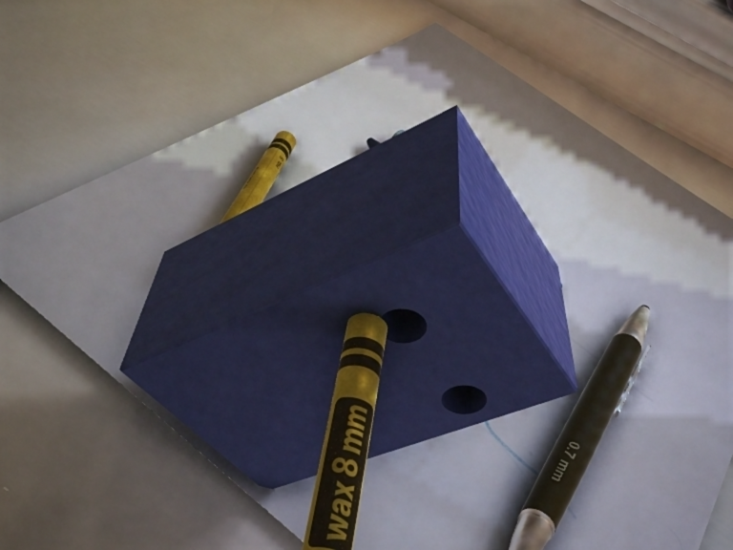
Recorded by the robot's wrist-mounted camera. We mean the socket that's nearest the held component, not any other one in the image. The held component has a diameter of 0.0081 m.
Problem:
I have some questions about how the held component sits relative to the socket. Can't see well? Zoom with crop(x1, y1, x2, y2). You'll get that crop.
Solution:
crop(270, 260, 450, 440)
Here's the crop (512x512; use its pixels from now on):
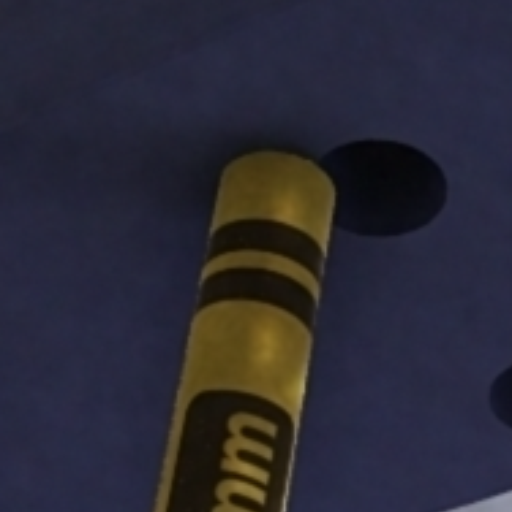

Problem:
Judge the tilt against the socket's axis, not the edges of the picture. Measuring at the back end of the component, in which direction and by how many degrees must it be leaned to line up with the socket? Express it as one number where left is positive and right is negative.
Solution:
-4°

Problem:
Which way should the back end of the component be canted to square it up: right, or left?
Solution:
It should be canted right.

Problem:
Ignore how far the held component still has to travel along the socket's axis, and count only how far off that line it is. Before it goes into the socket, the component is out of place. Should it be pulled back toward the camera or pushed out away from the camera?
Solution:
Pushed out

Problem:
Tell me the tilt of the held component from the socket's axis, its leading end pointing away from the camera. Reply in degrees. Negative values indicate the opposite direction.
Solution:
-7

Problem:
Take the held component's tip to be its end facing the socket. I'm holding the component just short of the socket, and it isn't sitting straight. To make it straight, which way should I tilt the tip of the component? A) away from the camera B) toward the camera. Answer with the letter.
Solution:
A

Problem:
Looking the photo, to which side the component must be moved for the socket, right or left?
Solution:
Right

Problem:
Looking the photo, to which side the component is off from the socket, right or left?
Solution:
Left

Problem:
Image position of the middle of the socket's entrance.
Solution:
(377, 189)

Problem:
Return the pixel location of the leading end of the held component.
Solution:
(278, 183)

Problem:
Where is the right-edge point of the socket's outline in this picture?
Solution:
(447, 194)

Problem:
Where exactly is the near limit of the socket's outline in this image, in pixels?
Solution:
(381, 139)

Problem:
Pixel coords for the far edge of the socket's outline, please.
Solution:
(373, 236)

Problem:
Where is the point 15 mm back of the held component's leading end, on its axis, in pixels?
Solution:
(246, 362)

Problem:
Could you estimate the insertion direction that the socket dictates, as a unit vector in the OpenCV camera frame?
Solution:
[0.07, -0.67, 0.74]

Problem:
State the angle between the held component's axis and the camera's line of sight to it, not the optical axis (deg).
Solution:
53

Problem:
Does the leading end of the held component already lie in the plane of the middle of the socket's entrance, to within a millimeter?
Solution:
yes

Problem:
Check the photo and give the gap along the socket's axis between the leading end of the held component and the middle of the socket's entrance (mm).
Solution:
1

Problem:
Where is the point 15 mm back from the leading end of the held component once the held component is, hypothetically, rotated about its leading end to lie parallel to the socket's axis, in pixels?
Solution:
(263, 347)

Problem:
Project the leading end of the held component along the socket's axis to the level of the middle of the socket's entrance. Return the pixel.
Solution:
(279, 176)

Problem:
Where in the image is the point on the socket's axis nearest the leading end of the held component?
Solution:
(376, 196)
